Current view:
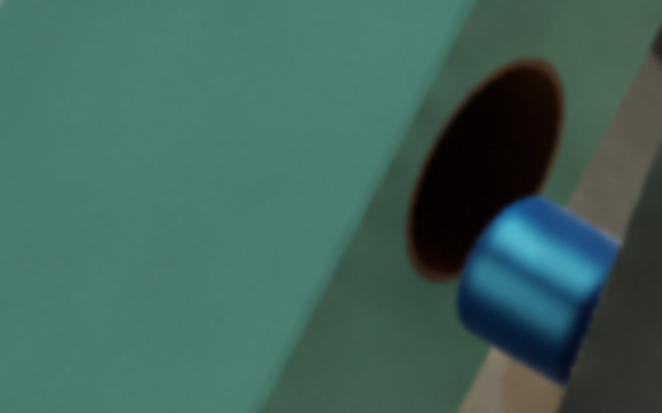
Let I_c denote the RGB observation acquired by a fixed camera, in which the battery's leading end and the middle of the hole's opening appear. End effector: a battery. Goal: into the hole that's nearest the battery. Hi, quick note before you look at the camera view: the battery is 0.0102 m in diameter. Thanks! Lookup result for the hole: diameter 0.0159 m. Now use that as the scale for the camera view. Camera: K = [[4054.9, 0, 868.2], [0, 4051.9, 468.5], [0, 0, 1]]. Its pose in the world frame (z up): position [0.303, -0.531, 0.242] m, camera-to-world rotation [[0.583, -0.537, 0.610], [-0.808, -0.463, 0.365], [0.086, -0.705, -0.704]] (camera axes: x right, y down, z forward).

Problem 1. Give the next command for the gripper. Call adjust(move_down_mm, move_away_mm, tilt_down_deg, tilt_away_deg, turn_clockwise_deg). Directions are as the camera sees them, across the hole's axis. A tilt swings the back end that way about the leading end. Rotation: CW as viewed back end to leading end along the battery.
adjust(-4.8, 8.0, -1, 0, 0)
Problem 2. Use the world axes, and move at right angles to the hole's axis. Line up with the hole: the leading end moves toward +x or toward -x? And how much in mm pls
+x, 8.9 mm
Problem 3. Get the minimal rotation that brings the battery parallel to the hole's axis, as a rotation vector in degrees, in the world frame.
[-1, 0, 0]
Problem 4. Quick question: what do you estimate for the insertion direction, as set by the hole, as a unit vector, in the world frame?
[0.00, 1.00, 0.00]
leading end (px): [499, 260]
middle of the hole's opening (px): [486, 171]
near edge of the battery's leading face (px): [468, 243]
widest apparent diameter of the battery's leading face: 153 px
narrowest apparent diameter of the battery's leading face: 70 px
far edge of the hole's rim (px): [532, 198]
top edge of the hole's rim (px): [543, 70]
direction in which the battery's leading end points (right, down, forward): [-0.80, -0.48, 0.36]
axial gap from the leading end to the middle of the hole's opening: 8.4 mm
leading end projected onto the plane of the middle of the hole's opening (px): [402, 205]
